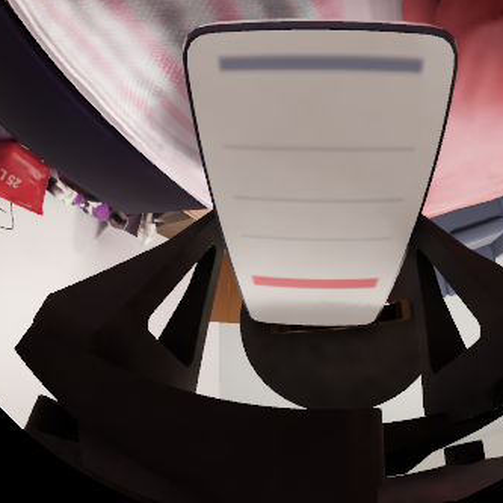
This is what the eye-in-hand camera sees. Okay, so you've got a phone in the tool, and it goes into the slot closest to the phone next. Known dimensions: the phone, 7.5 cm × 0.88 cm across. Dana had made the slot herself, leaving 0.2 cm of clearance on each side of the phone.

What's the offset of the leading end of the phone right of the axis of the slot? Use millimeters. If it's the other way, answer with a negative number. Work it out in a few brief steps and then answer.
Leading end at x=312, y=320, slot at x=339, y=319
Gap along the axis ≈ 10.2 mm
Pushed straight in, it lands at x=315, y=319
Its miss has a component of 23.8 px left
Scale that way ≈ 1.6 px/mm
Offset = 23.8 / 1.6 = 14.9 mm
Answer: -14.9
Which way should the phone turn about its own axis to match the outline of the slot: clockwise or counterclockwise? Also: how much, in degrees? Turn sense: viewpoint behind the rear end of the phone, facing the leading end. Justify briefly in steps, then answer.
Across its leading end, its midline runs from x=256, y=316 to x=369, y=319
Matched to the slot, that would run from x=255, y=319 to x=368, y=315
So it's rolled about 4° clockwise
Answer: counterclockwise, 4°
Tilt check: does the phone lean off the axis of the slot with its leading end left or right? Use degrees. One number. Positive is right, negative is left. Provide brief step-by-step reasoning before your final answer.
Leading end at x=312, y=320
50 mm back along its center line: x=315, y=279
If it were straight, that would be at x=295, y=321
The difference has a component of 18.0 px right
At about 2.19 px/mm, that's 18.0 / 2.19 = 8.2 mm
Its rear end leans asin(8.2 / 50) = 9° that way, so its leading end points left
Answer: -9
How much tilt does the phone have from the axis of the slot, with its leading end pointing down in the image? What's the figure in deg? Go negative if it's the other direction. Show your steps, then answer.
Leading end at x=312, y=320
50 mm back along its center line: x=315, y=279
If it were straight, that would be at x=295, y=321
The difference has a component of 41.4 px up in the image
At about 2.07 px/mm, that's 41.4 / 2.07 = 20.0 mm
Its rear end leans asin(20.0 / 50) = 24° that way, so its leading end points down in the image
Answer: 24
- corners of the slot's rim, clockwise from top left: x=277, y=314, x=400, y=300, x=403, y=319, x=277, y=332
